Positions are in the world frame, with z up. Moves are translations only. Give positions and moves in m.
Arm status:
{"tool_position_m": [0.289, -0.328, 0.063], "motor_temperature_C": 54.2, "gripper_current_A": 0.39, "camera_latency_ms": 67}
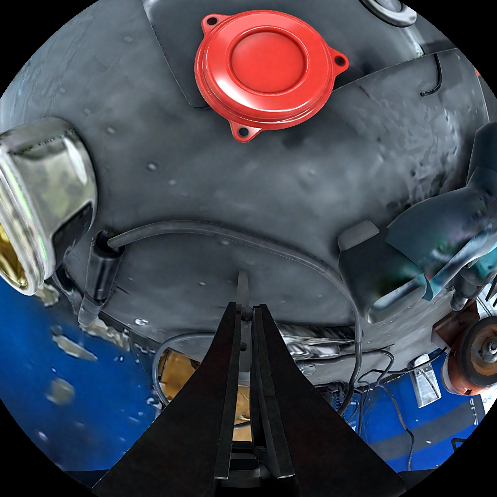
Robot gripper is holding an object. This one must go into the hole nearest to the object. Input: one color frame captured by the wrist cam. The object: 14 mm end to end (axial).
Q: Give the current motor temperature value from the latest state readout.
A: 54.2 C
